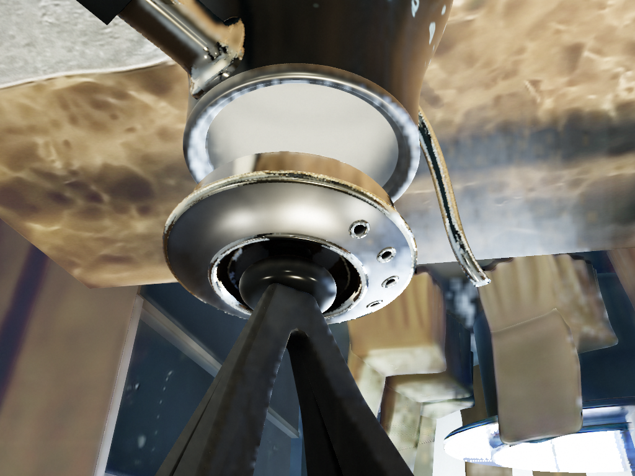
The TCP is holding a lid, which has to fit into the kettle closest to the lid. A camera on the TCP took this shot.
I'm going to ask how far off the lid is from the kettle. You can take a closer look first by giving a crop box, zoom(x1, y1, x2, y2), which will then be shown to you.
zoom(120, 0, 510, 390)
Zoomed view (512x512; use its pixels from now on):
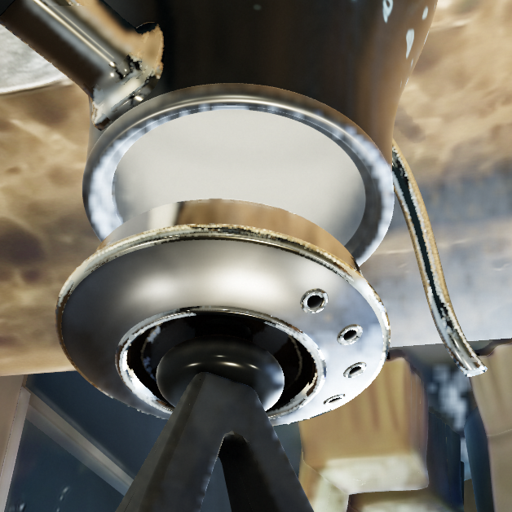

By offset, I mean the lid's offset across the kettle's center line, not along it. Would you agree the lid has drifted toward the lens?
Yes

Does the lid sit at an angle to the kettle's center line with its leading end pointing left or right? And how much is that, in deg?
1.3 degrees right

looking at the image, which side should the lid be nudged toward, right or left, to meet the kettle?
right

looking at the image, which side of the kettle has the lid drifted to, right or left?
left

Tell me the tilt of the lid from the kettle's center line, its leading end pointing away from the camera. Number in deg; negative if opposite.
5.7

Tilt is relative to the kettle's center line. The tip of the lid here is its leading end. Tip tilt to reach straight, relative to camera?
5.7° toward the camera.

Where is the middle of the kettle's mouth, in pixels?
(238, 220)

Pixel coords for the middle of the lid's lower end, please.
(227, 300)

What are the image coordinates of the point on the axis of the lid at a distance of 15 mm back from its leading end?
(223, 348)

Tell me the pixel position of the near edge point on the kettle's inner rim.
(244, 106)

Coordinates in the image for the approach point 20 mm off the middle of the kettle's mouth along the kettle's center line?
(235, 274)

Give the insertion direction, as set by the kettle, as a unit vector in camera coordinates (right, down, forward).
[0.02, -0.84, 0.54]

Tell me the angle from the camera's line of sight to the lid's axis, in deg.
50.7

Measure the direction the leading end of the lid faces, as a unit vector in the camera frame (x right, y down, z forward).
[0.03, -0.78, 0.62]

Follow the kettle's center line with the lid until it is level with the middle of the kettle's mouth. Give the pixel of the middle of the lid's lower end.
(232, 195)

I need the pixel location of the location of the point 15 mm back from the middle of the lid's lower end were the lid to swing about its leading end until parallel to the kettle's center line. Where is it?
(224, 352)
